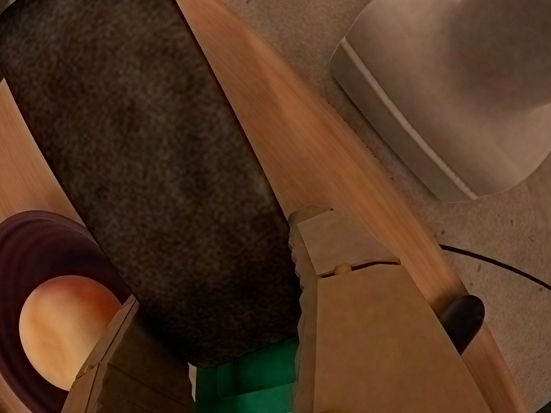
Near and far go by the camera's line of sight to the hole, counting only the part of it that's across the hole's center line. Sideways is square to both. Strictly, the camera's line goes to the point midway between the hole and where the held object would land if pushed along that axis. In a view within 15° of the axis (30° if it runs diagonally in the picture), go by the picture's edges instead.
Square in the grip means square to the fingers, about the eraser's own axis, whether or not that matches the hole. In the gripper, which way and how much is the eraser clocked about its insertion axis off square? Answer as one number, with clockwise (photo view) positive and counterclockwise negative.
-6°
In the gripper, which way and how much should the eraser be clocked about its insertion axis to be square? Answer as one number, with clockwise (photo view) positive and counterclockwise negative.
6°
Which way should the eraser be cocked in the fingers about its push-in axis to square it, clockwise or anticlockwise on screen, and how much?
clockwise, 6°
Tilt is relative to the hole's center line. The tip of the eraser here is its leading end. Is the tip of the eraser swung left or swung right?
It's swung right.
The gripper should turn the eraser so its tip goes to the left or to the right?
So the tip goes to the left.
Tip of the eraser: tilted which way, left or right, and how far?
2° to the right
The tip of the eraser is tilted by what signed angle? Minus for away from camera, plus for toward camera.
+10°
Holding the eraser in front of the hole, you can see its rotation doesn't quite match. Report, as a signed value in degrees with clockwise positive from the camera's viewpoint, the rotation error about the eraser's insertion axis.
-6 degrees
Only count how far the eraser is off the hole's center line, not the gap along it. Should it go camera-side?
Yes.
